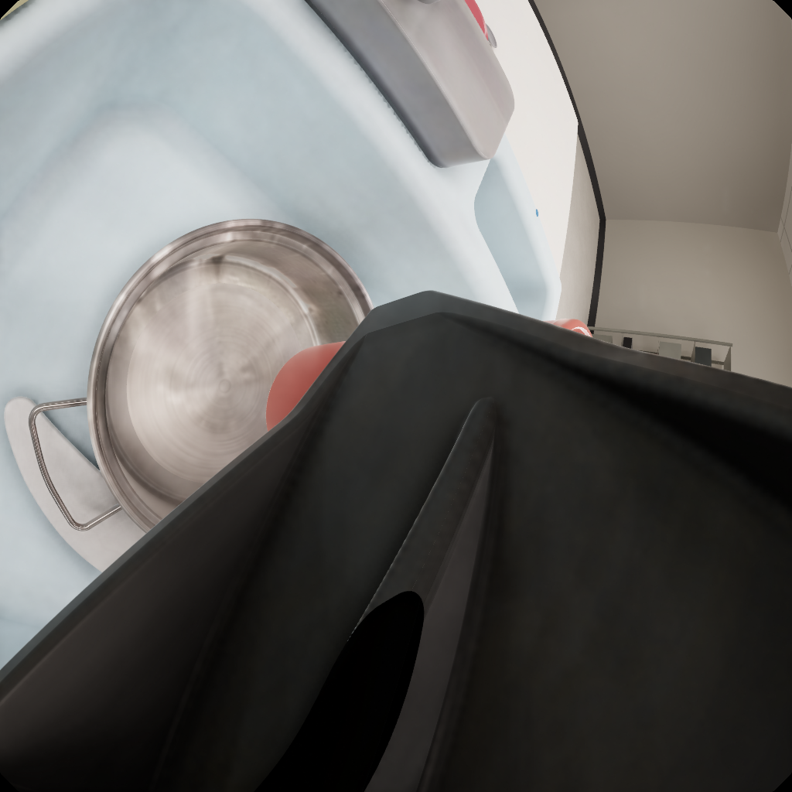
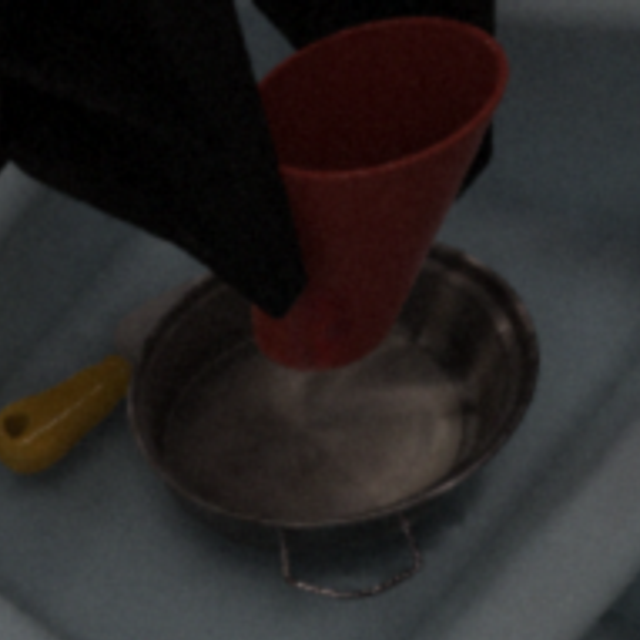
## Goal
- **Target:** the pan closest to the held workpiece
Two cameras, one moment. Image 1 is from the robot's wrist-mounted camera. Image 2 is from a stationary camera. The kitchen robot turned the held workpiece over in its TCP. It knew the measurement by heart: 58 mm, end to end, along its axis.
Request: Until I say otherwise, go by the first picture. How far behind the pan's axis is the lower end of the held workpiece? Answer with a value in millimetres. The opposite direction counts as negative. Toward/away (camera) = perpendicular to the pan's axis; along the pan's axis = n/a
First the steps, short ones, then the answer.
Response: The first picture: leading end at (320, 409), pan at (269, 400)
The second picture: leading end at (320, 324), pan at (309, 370)
Let g be the gap along the axis, d the offset away from the first picture's camera, and s the offset downward in the first picture
s ≈ -1.3 mm
In the first picture it looks 12.6 mm out along the axis: 0.55 g + 0.84 d + 0.01 s = 12.6
In the second picture it looks 11.3 mm out along the axis: 0.61 g - 0.77 d + 0.21 s = 11.3
Solving: g = 20.8 mm, d = 1.4 mm
Final answer: 1.4
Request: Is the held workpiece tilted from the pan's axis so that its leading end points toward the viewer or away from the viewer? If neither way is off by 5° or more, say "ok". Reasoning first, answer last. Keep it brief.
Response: If it were straight, the held workpiece would be seen about 41° from end-on
It's seen about 38° from end-on
Its back end leans 41 - 38 = 3° toward the viewer, so its leading end points away from the viewer
Final answer: ok
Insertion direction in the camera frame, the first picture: [-0.77, -0.14, 0.62]
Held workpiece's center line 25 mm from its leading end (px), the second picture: (336, 243)
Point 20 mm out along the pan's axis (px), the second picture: (317, 321)
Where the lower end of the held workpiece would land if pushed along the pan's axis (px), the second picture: (312, 375)
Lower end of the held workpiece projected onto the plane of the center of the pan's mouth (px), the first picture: (274, 397)
